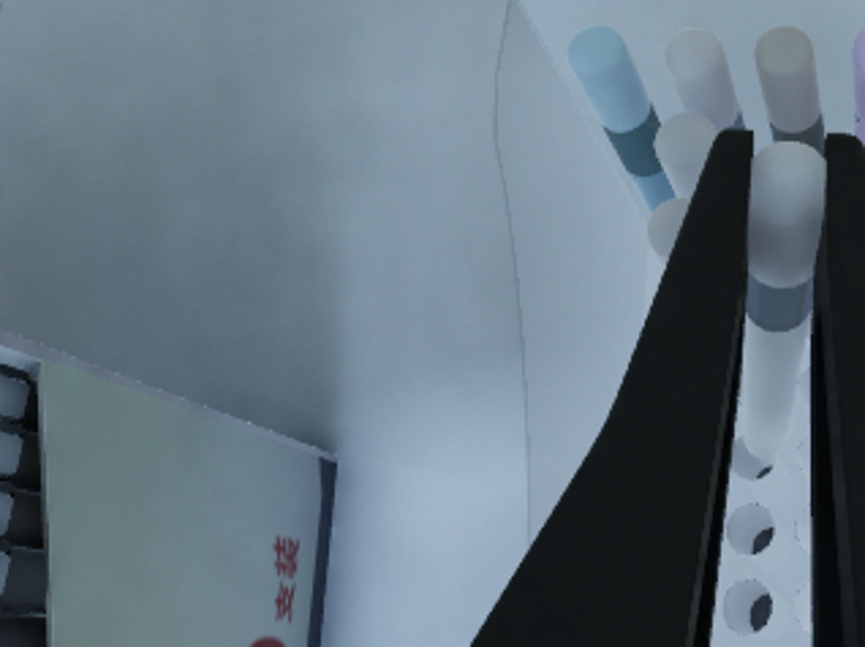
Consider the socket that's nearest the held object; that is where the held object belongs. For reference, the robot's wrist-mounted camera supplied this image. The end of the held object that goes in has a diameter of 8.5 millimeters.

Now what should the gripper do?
Tilt the held object's upper end 7.1° left, pivoting on its lower end. Shift the held object 3 mm left and 3 mm toward the bottom of the picture. Then guide it straight in.
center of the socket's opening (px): (752,455)
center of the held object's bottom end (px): (765,438)
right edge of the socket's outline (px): (776,455)
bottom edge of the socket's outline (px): (751,480)
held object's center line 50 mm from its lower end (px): (770,383)
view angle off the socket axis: 11.7°
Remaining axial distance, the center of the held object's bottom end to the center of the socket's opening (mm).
Can't tell exactly from nearly end-on: roughly 0 to 15 mm. A look from the side would help.
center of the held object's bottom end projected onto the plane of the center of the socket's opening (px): (766,440)
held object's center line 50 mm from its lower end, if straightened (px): (732,381)
